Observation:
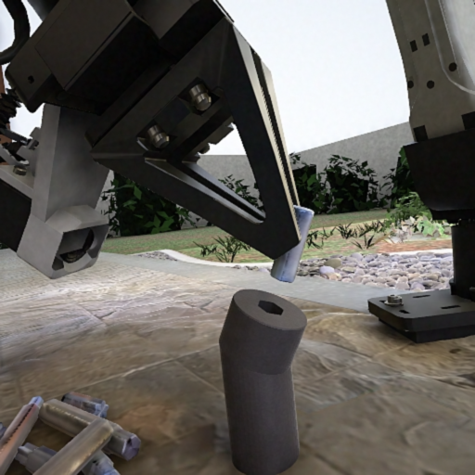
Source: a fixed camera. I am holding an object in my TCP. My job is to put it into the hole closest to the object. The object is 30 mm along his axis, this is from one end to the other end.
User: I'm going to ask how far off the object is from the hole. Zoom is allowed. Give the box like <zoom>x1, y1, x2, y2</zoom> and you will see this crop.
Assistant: <zoom>180, 200, 350, 370</zoom>
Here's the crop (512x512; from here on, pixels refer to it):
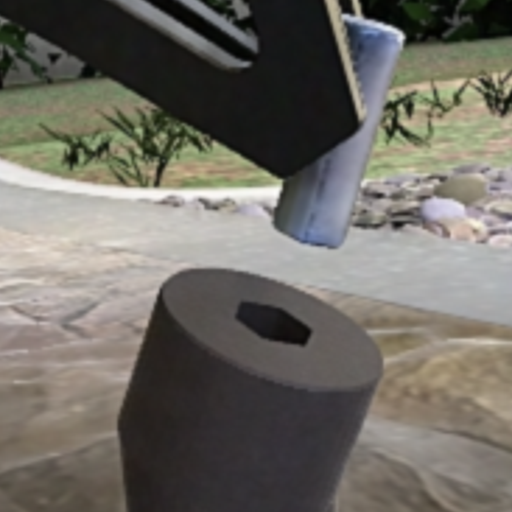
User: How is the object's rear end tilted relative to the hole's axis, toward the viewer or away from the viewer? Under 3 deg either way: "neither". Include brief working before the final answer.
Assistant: If it were straight, the object would be seen about 72° from end-on
It's seen about 73° from end-on
Its rear end leans 73 - 72 = 1° away from the viewer, so its leading end points toward the viewer
Answer: neither
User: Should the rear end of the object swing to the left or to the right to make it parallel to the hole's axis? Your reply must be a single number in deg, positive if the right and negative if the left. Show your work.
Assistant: Leading end at x=308, y=234
20 mm back along its center line: x=347, y=94
If it were straight, that would be at x=357, y=98
The difference has a component of 10.4 px to the left
At about 7.66 px/mm, that's 10.4 / 7.66 = 1.4 mm
Its rear end leans asin(1.4 / 20) = 4° that way, so its leading end points to the right
Answer: 4
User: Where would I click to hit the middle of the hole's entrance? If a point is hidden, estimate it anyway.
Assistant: x=272, y=322
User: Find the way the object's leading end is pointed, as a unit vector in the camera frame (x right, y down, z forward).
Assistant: [-0.24, 0.95, 0.21]
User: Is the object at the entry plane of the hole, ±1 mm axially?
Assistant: No
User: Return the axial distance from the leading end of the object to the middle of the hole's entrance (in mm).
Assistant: 14.0 mm
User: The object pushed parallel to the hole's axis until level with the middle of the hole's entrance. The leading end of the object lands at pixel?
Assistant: x=275, y=324
